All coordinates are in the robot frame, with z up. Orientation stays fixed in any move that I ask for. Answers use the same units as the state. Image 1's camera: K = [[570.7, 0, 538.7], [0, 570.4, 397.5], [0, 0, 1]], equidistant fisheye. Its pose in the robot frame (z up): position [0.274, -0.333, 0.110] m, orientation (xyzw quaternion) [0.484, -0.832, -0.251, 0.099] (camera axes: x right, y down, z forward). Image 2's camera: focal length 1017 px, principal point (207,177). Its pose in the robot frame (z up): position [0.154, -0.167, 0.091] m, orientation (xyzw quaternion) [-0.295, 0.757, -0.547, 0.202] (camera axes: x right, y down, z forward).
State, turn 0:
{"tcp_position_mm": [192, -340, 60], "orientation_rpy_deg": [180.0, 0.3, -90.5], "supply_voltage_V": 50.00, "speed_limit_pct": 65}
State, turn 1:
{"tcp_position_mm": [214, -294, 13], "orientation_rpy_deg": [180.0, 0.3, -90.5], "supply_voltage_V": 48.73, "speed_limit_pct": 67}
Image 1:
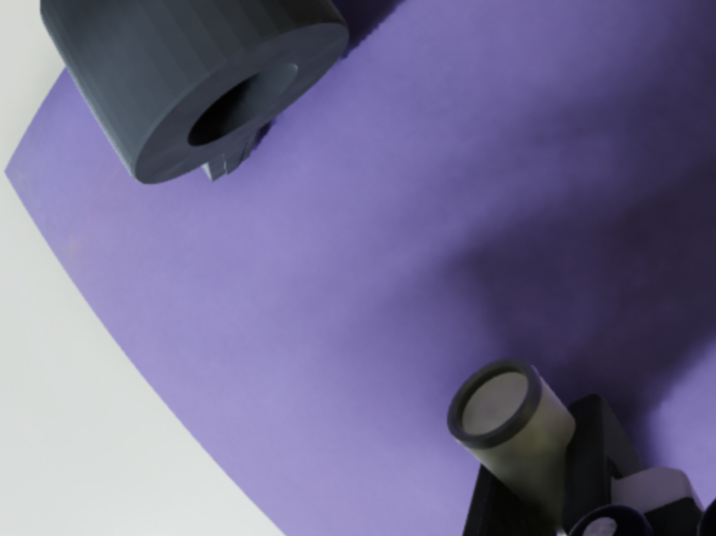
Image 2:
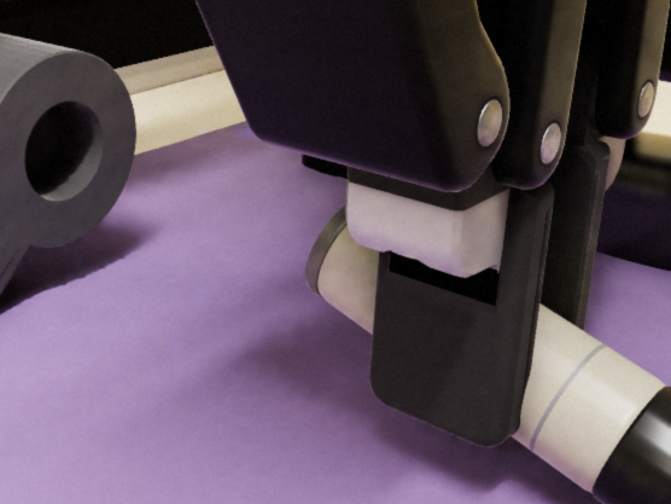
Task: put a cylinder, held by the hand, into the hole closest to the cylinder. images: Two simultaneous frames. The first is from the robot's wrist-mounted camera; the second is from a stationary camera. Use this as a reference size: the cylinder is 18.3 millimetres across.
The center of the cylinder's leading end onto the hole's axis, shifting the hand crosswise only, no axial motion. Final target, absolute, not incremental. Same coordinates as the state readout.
[214, -289, 16]
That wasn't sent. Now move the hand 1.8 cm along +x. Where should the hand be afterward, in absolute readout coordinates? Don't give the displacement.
[232, -294, 13]
